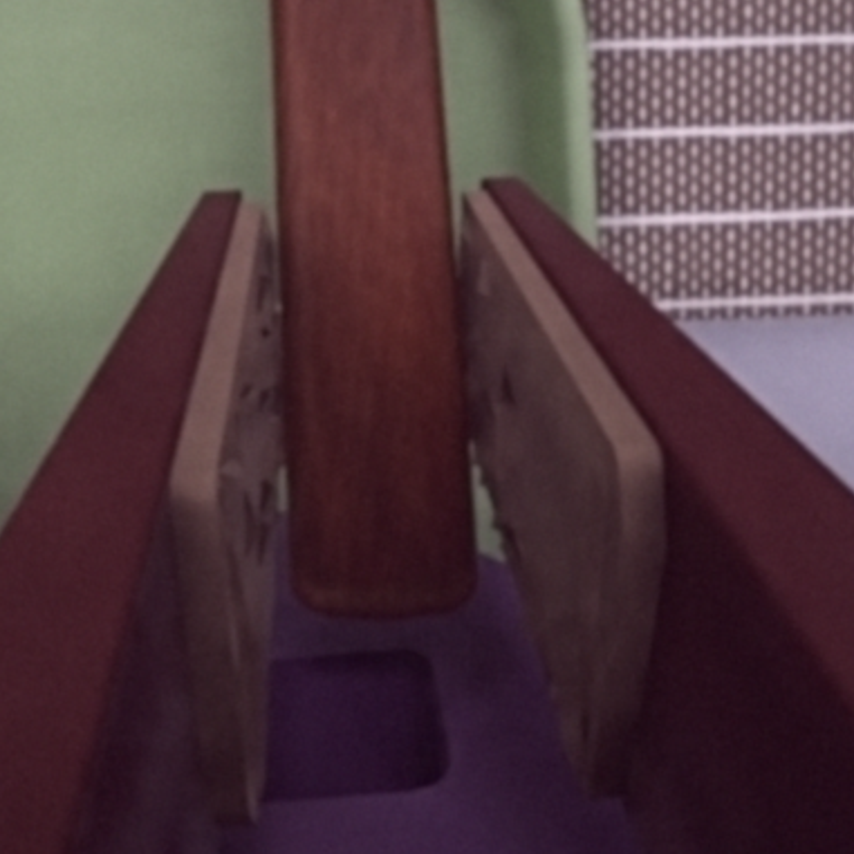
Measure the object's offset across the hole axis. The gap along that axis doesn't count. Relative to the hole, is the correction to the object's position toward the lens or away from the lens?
Toward the lens

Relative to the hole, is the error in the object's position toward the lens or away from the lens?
Away from the lens

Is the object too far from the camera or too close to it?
Too far from the camera, by 5 mm.

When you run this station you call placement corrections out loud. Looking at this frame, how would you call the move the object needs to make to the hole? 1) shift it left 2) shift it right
1

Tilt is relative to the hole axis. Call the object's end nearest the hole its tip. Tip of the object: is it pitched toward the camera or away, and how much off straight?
Toward, 5°

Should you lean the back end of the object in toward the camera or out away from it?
toward

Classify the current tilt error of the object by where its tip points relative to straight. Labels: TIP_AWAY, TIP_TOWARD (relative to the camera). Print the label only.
TIP_TOWARD

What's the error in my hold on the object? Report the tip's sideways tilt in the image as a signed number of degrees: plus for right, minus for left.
-2°
